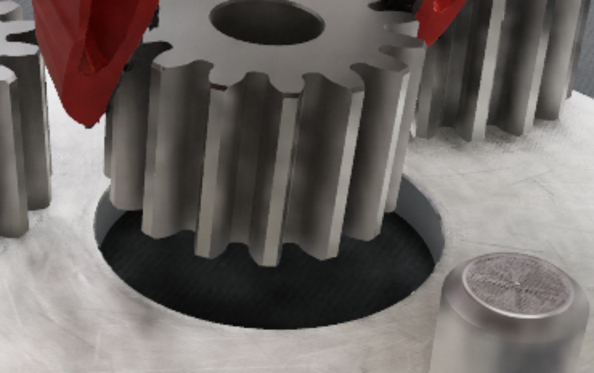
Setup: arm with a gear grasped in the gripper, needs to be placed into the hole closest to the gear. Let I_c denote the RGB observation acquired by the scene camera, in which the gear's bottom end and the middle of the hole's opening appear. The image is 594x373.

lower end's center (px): [248, 182]
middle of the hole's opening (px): [266, 220]
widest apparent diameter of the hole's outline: 349 px
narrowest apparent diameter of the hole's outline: 191 px
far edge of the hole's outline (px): [269, 134]
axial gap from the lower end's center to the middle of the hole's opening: 0.005 m
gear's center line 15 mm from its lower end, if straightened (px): [252, 91]
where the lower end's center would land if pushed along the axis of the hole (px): [247, 213]
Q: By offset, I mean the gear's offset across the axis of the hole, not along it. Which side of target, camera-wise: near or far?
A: Far.
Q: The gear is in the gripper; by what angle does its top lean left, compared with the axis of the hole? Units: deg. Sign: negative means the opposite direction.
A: -4
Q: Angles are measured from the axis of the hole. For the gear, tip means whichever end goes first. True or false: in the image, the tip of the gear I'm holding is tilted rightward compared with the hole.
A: False
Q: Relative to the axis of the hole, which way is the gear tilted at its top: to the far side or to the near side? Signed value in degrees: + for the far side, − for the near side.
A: 1
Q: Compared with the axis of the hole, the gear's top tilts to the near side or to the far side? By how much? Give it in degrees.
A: far side, 1 degree
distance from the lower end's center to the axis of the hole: 0.003 m
